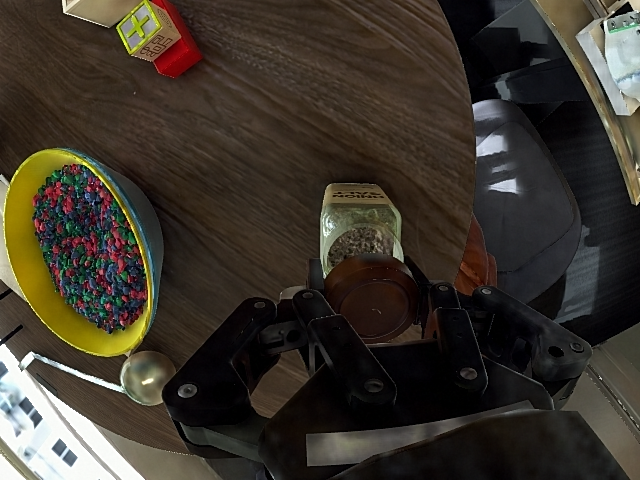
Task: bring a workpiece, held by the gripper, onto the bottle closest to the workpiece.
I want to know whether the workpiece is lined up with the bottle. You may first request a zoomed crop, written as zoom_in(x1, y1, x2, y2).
zoom_in(250, 170, 470, 390)
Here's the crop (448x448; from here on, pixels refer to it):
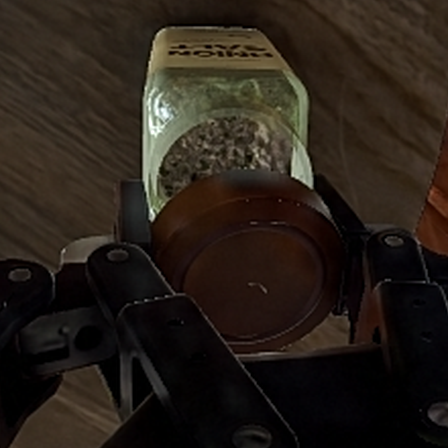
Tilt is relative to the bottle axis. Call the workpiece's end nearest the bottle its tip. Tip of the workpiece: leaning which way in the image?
Left
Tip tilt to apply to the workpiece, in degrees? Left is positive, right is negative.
-4.1°
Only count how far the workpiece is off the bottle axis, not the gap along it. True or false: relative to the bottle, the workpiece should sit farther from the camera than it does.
False
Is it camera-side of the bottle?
No.
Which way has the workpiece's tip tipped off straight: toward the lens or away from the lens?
Toward the lens, by 8.2°.
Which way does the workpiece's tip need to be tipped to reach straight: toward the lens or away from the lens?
Away from the lens, by 8.2°.
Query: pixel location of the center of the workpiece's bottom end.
(240, 253)
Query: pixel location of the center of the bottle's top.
(231, 188)
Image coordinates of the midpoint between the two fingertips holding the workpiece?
(220, 205)
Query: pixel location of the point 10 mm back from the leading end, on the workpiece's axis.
(248, 280)
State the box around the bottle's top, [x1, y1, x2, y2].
[149, 108, 313, 260]
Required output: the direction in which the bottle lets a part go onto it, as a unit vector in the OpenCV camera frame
[0.05, -0.33, 0.94]
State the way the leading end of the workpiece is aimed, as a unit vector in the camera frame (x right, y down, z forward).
[-0.05, -0.44, 0.90]
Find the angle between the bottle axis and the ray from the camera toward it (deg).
23.4
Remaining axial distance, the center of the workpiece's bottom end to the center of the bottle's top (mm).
7 mm
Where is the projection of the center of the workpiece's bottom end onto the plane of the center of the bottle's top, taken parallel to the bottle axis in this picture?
(238, 239)
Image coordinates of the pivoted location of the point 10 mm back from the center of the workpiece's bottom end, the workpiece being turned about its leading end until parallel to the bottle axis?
(244, 275)
